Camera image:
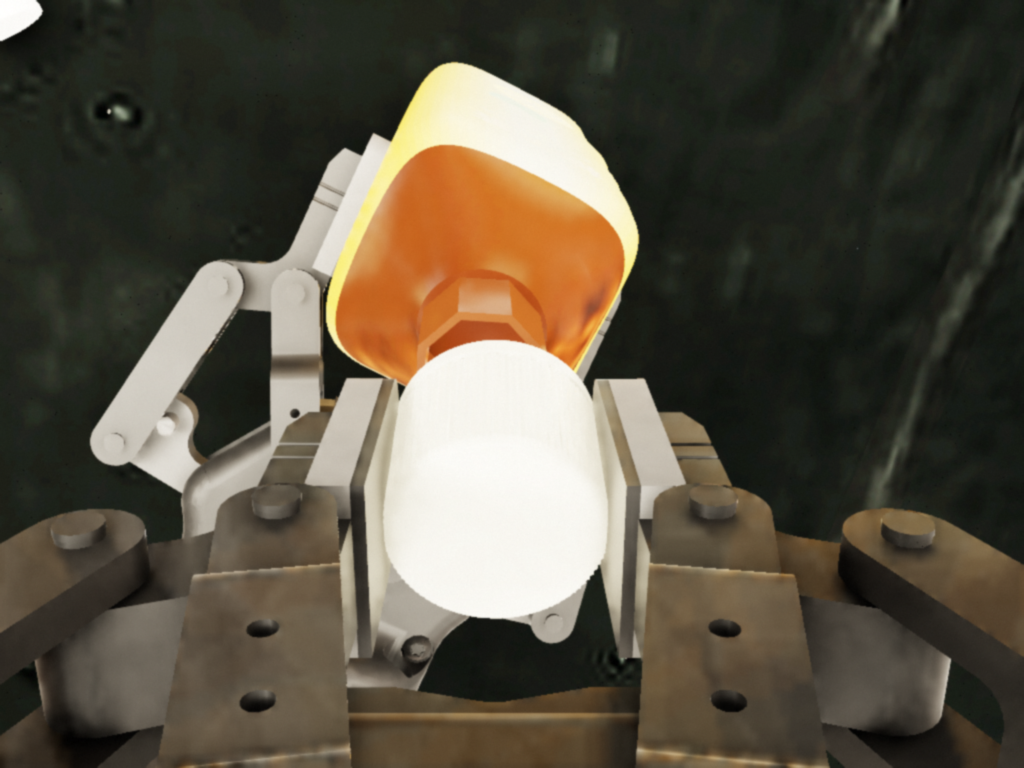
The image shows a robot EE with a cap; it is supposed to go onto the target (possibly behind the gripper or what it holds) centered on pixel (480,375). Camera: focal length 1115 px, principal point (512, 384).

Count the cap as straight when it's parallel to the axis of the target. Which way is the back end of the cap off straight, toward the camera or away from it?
Away from the camera, by 9°.
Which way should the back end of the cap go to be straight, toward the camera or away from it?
Toward the camera, by 9°.
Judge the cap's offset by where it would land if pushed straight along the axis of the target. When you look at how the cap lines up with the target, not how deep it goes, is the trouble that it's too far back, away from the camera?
No
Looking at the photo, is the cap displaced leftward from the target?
No
